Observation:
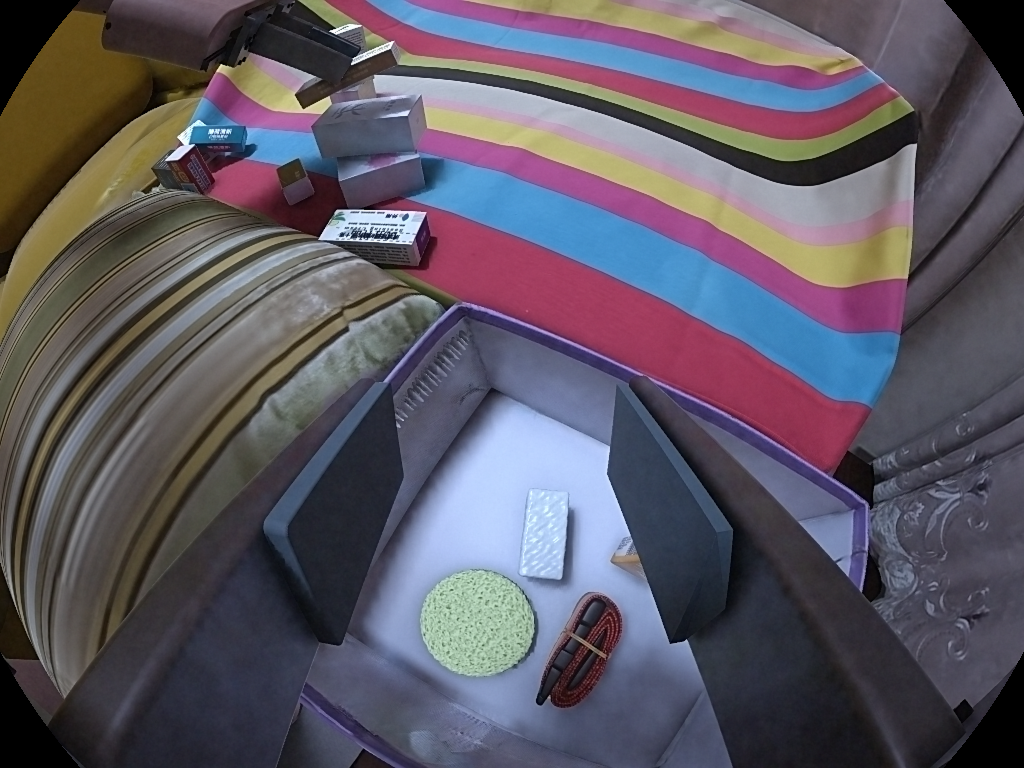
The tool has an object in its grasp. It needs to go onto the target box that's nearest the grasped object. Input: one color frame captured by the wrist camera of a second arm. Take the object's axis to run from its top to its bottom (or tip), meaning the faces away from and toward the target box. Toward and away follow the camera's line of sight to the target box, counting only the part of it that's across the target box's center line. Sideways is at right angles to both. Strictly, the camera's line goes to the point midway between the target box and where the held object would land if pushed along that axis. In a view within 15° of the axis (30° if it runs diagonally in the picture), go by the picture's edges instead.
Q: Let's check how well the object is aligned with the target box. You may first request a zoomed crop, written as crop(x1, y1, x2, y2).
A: crop(260, 20, 480, 240)
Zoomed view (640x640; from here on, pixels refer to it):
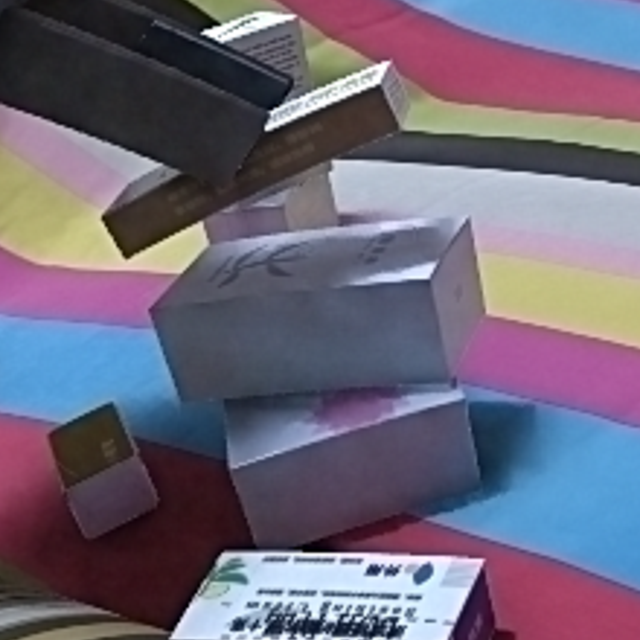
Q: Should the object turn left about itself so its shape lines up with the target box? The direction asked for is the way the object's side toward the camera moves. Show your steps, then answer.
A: Across its bottom, its midline runs from [139, 242] to [407, 117]
Matched to the target box, that would run from [151, 227] to [399, 128]
So it's rolled about 14° right
So: yes
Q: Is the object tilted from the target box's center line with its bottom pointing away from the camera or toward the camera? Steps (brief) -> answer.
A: If it were straight, the object would be seen about 72° from end-on
It's seen about 79° from end-on
Its top leans 79 - 72 = 7° away from the camera, so its bottom points toward the camera
So: toward
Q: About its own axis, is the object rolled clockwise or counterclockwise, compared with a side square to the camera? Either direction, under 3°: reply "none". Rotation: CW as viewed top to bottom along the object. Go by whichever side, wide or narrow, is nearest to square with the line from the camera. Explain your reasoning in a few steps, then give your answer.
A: Across its bottom, its midline runs from [139, 242] to [407, 117]
Square to the camera, that would run from [133, 253] to [405, 110]
So it's rolled about 16° clockwise
So: clockwise
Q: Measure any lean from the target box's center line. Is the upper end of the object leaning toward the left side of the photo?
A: Yes
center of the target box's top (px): [307, 257]
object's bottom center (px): [267, 177]
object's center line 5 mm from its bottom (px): [259, 162]
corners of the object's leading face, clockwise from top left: [152, 223], [411, 104], [402, 131], [124, 261]
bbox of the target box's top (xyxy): [145, 214, 471, 311]
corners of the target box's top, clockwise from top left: [206, 244], [471, 214], [428, 278], [145, 311]
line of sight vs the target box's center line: 68°
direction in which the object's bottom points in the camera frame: [0.23, 0.43, 0.87]
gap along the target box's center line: 28.5 mm
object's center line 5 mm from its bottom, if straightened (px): [263, 161]
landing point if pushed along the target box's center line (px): [289, 265]
